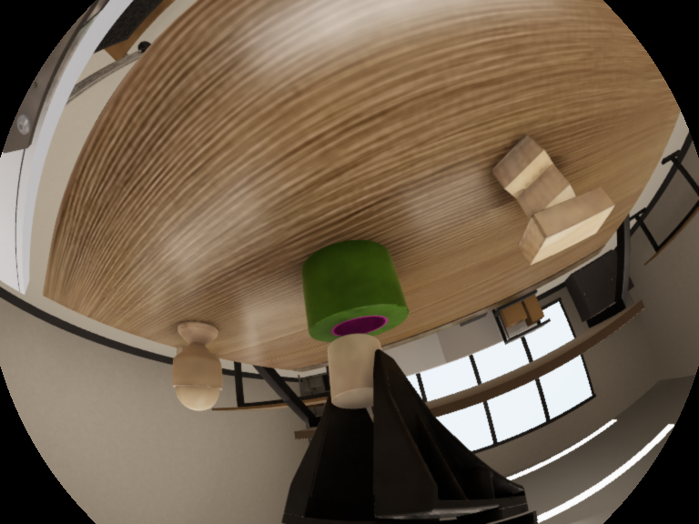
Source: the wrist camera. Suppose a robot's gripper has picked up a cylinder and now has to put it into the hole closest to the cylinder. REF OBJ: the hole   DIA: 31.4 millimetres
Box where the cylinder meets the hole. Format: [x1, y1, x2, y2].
[270, 310, 430, 470]
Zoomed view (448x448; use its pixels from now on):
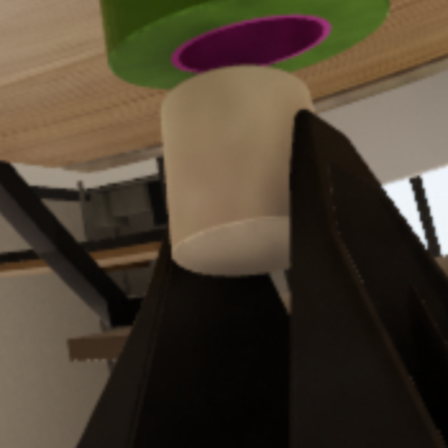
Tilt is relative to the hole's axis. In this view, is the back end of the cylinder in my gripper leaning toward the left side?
Yes
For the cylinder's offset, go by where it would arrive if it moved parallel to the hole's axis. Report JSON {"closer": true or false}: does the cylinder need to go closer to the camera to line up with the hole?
{"closer": false}
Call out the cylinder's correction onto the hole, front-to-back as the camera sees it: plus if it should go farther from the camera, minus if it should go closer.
+5.8 mm
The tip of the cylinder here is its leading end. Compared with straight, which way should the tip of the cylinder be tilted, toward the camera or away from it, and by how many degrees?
Toward the camera, 19°
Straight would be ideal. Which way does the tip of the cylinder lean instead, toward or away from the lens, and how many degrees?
Away from the lens, 19°
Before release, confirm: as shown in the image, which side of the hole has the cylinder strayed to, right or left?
Left
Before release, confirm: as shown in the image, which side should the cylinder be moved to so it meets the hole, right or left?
Right
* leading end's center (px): [235, 106]
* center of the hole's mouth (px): [252, 46]
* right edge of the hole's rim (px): [325, 30]
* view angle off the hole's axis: 73 degrees
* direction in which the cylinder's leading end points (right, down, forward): [-0.11, -0.63, 0.77]
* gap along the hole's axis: 13.1 mm
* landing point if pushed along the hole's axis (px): [222, 44]
